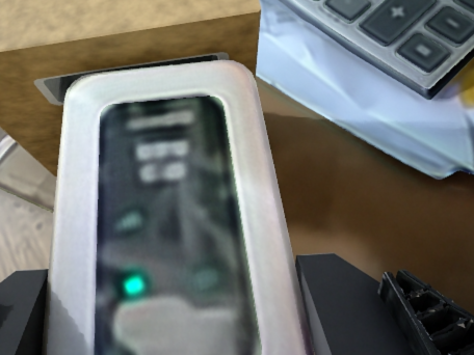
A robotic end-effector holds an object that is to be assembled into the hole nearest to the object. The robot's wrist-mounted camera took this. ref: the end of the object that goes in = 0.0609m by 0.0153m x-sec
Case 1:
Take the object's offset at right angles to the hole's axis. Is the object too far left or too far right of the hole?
right
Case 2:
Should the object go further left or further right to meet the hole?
left
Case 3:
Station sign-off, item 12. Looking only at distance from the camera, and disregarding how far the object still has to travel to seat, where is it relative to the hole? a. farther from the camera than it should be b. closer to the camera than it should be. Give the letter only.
b
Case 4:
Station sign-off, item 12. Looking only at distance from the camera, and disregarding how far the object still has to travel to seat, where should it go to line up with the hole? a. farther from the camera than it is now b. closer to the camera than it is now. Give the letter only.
a
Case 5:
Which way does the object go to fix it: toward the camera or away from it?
Away from the camera, 8 mm.
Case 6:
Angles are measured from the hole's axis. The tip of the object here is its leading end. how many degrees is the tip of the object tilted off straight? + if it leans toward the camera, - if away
+3.1°
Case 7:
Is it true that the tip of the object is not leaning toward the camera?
No
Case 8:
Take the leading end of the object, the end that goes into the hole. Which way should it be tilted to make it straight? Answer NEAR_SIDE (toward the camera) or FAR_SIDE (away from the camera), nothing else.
FAR_SIDE
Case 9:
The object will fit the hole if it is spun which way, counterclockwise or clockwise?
counterclockwise
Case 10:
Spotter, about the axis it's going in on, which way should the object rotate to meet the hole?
Counterclockwise
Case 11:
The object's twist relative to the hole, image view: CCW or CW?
CW
